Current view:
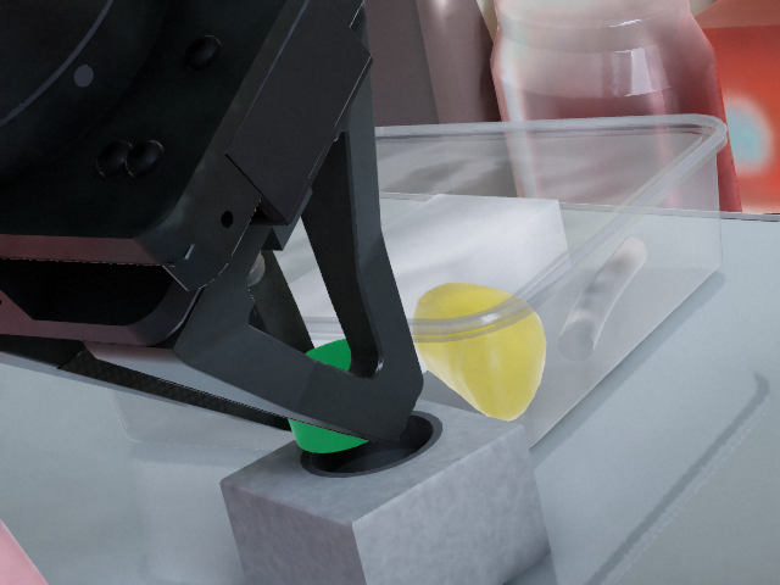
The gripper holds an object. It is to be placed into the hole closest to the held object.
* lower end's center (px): [350, 421]
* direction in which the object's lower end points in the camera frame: [0.29, 0.87, 0.40]
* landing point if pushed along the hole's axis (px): [355, 439]
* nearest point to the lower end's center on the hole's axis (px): [367, 425]
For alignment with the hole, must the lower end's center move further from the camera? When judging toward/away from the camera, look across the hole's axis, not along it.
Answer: no
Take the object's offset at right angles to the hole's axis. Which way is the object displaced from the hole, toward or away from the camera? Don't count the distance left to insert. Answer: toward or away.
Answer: away
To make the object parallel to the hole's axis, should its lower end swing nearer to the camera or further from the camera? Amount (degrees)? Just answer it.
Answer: 4.0 deg nearer
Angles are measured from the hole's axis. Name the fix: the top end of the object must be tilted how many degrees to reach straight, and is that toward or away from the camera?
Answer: 4.0 degrees away from the camera
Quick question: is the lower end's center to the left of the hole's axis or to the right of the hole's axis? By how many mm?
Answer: 2.8 mm left
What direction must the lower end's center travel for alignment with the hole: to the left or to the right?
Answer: right
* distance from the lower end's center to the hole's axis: 4.5 mm
